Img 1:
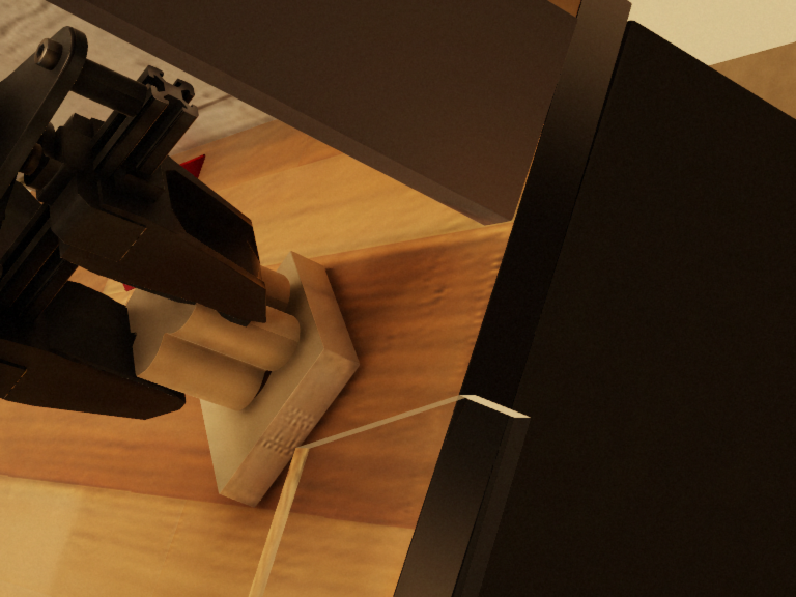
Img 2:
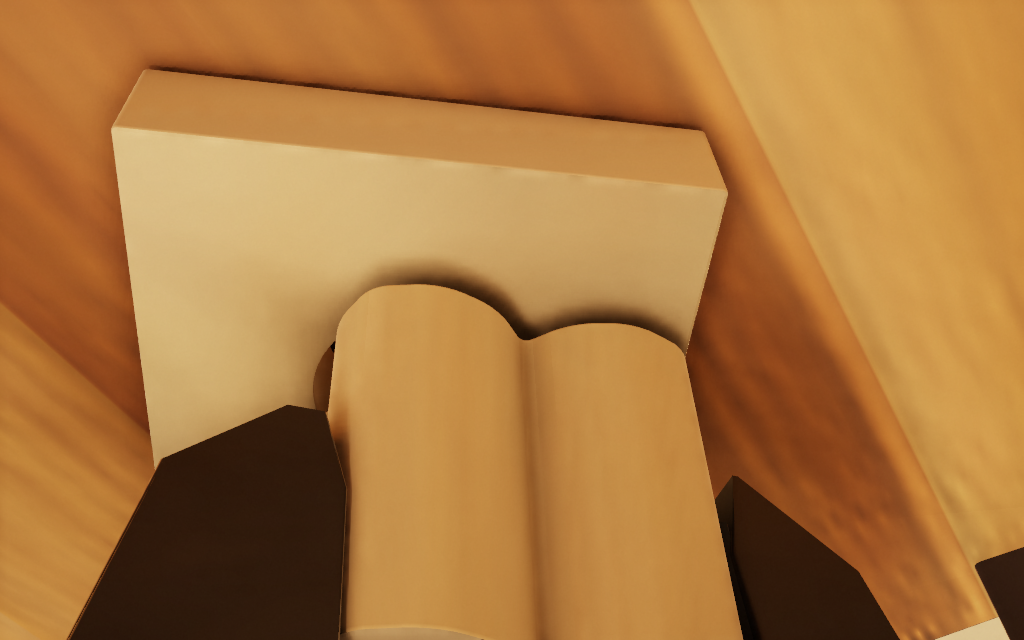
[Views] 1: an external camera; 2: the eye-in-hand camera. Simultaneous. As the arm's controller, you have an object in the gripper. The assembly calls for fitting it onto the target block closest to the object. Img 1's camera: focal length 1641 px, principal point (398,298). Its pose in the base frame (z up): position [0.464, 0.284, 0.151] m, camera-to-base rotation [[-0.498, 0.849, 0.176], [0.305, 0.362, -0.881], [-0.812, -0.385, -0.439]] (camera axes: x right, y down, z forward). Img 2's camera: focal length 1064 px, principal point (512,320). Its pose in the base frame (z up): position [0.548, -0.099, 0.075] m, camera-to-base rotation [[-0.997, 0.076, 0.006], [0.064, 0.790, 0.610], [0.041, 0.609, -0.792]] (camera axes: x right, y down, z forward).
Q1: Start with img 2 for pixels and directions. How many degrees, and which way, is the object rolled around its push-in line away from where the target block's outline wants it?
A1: 11.0° clockwise.
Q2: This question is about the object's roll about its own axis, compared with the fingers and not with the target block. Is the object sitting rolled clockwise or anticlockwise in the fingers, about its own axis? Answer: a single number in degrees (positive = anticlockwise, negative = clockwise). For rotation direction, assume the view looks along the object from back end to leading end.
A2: +0.9
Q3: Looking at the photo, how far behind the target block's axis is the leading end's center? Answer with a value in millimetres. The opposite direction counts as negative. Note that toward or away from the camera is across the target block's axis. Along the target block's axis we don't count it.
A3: -0.3
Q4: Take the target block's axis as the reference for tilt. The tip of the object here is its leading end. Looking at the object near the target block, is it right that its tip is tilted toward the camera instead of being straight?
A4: Yes
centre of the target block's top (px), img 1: (255,368)
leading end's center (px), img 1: (260,342)
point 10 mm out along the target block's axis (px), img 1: (217,351)
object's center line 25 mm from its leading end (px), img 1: (164,306)
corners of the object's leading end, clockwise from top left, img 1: (286,265), (304,344), (234,421), (219,341)
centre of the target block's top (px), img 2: (415,396)
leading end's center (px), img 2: (489,412)
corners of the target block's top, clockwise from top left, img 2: (108,127), (741,178), (627,582), (163,563)
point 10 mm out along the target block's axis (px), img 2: (410,487)
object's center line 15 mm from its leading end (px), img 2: (494,579)
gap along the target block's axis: 2.2 mm
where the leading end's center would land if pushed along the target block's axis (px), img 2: (488,393)
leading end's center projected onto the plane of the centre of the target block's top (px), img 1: (269,346)
